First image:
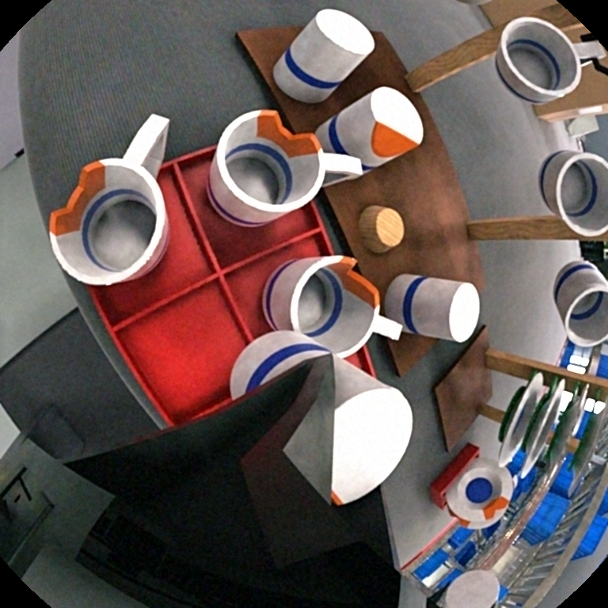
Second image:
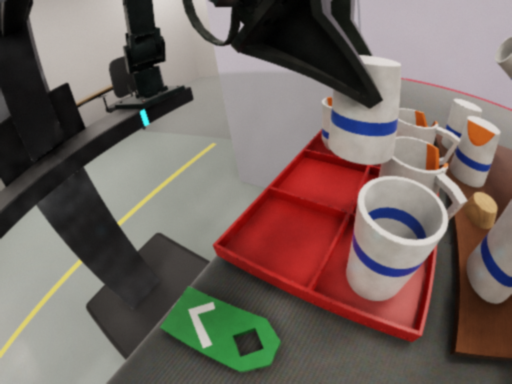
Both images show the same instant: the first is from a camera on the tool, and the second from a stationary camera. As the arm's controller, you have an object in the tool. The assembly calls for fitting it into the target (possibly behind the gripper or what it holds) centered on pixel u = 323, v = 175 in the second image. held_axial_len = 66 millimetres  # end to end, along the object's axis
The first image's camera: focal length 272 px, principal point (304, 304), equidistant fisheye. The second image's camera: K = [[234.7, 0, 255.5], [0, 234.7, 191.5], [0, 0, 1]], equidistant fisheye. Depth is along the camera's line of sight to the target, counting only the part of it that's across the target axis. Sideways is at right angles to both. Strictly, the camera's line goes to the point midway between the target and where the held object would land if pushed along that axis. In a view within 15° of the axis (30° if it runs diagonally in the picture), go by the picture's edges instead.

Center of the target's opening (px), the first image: (193, 357)
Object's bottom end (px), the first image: (281, 380)
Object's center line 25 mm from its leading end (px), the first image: (303, 401)
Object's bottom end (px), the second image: (361, 146)
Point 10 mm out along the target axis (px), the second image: (323, 166)
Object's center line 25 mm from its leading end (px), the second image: (364, 115)
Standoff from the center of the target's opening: 50.1 mm
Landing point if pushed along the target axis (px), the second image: (353, 196)
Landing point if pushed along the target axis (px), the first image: (254, 353)

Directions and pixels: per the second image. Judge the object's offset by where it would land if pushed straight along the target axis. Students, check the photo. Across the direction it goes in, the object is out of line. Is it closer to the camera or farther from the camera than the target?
Closer

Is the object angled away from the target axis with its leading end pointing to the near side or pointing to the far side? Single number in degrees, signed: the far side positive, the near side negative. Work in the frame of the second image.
0.3
